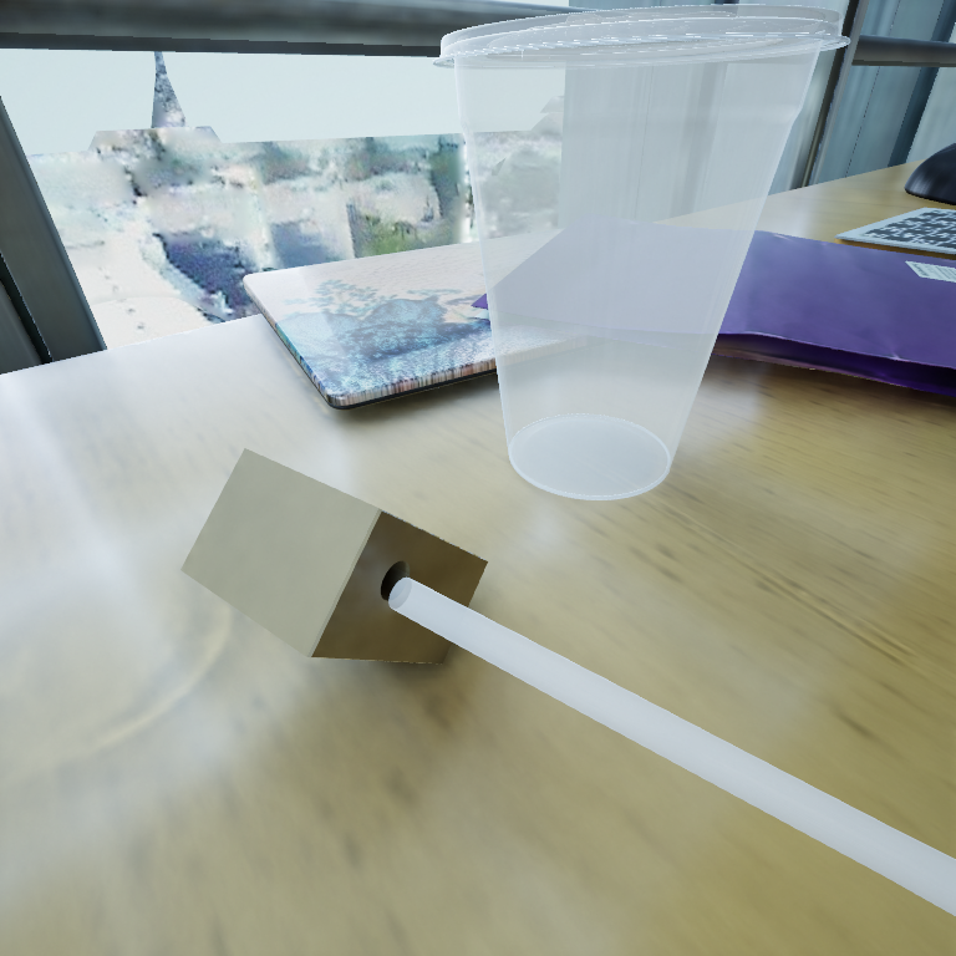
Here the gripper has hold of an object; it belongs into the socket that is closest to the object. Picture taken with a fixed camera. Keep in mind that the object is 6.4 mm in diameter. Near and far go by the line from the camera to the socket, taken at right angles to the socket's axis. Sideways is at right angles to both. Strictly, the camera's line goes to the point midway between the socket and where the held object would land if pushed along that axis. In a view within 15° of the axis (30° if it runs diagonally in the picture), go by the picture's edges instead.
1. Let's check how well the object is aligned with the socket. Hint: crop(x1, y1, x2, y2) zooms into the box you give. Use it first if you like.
crop(330, 520, 520, 710)
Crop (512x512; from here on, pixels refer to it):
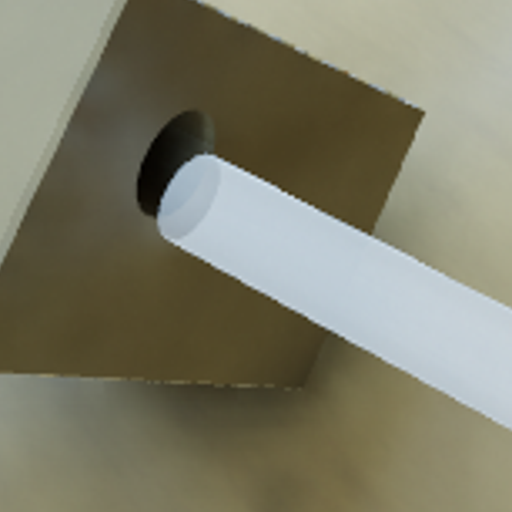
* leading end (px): [189, 197]
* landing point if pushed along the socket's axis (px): [184, 194]
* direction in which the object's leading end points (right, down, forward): [-0.82, -0.30, 0.49]
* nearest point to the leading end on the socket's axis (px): [182, 166]
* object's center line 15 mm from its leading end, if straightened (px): [360, 289]
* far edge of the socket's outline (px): [203, 178]

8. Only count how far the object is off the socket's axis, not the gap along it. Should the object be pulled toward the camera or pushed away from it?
pulled

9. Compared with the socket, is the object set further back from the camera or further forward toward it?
Further back
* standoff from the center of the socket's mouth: 0.5 mm
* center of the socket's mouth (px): [176, 163]
